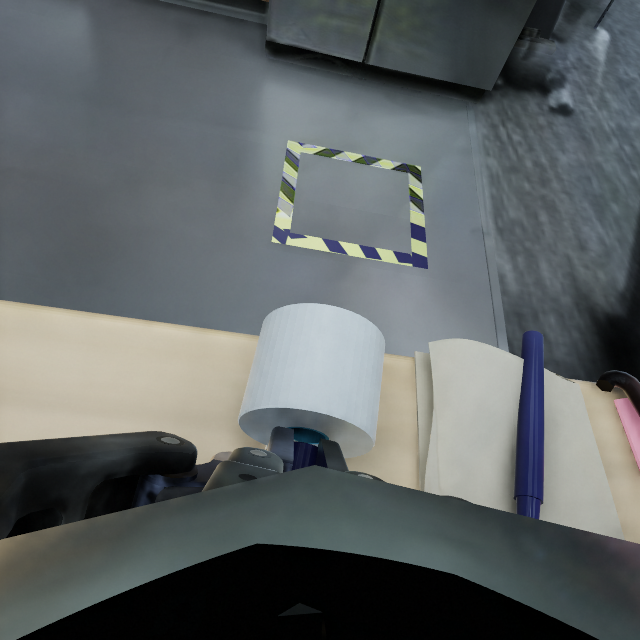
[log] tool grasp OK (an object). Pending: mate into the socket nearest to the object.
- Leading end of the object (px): (303, 447)
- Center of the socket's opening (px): (305, 435)
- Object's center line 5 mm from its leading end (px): (300, 463)
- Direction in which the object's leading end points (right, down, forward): [0.16, -0.85, 0.50]
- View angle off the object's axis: 74.4°
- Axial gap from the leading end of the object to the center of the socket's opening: 5 mm
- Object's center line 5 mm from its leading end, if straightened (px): (300, 463)
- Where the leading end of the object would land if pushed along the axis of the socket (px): (306, 432)
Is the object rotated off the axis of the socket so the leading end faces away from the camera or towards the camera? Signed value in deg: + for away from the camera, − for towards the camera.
-1.9
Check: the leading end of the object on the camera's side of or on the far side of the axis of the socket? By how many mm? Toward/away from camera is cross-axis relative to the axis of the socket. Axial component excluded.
Camera's side, 3 mm
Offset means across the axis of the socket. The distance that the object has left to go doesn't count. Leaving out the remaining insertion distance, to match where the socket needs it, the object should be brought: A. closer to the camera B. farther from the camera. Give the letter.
B
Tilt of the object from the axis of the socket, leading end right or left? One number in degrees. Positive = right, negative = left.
0.1
